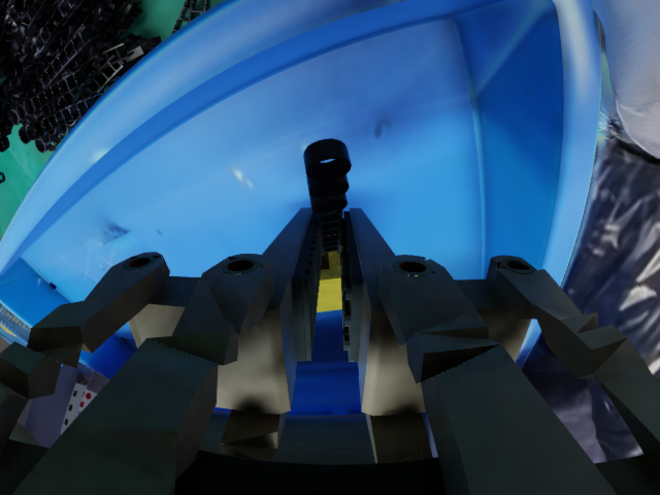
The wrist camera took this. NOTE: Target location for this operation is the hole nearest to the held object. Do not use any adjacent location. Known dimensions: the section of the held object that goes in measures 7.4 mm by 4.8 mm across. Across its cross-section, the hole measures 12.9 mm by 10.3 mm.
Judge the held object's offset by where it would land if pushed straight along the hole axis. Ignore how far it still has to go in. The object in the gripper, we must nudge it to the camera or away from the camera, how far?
Away from the camera, 2.7 mm.

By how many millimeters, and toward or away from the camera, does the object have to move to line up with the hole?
2.7 mm away from the camera.

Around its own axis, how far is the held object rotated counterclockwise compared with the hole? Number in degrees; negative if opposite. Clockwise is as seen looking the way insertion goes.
+3

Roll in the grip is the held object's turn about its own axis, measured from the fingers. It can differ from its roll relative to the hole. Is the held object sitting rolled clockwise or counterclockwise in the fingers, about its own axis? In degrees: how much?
counterclockwise, 10°

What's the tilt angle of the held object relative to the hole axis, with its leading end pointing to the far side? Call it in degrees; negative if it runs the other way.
+13

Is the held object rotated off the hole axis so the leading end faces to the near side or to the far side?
far side
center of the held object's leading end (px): [329, 249]
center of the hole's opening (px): [315, 260]
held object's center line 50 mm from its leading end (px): [328, 191]
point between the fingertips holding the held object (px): [330, 238]
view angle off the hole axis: 29°
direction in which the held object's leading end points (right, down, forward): [0.01, 0.30, 0.95]
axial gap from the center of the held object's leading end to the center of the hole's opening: 13.2 mm
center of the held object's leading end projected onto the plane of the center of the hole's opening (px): [330, 264]
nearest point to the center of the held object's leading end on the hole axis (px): [313, 245]
